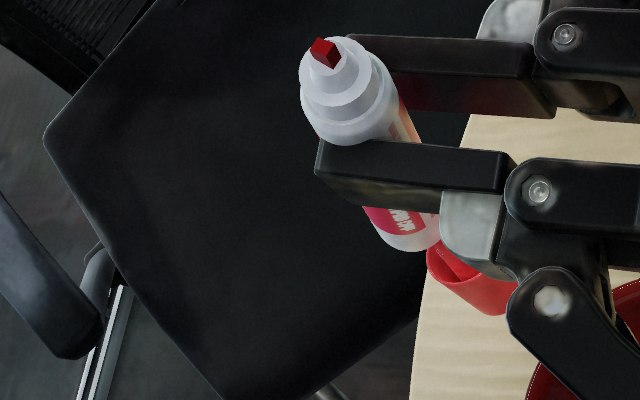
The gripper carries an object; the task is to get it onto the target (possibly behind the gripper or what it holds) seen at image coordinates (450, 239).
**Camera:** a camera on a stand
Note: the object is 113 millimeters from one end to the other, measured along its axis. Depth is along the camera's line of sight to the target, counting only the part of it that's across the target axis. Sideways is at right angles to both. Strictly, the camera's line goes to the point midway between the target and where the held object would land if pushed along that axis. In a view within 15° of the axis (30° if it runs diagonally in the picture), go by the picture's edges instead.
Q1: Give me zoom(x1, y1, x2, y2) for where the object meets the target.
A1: zoom(360, 150, 500, 290)
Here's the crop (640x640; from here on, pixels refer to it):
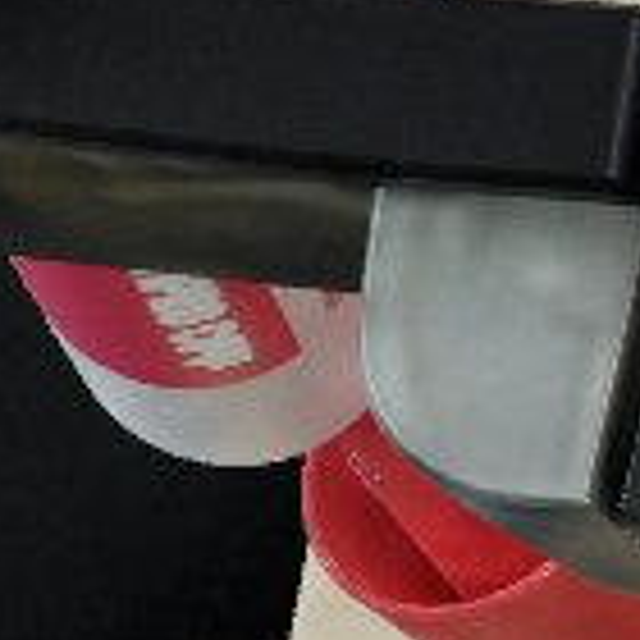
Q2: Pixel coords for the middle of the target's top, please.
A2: [414, 410]
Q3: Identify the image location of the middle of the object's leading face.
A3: [242, 300]
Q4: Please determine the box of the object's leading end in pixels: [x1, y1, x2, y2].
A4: [71, 132, 415, 470]
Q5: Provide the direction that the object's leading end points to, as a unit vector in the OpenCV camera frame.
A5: [0.20, 0.26, 0.95]
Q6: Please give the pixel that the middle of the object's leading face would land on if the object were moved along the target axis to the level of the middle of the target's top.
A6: [298, 352]
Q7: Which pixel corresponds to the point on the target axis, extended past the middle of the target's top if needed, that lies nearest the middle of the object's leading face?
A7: [359, 358]
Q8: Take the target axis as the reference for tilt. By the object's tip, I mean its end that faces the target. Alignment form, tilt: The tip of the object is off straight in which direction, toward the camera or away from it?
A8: The tip is off straight by 25° away from the camera.
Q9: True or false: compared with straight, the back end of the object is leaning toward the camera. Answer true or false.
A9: true
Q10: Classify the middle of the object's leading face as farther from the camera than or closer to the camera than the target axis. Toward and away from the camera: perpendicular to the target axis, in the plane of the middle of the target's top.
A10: farther
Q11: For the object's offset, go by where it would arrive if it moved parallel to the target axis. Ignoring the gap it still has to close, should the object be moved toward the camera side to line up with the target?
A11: Yes
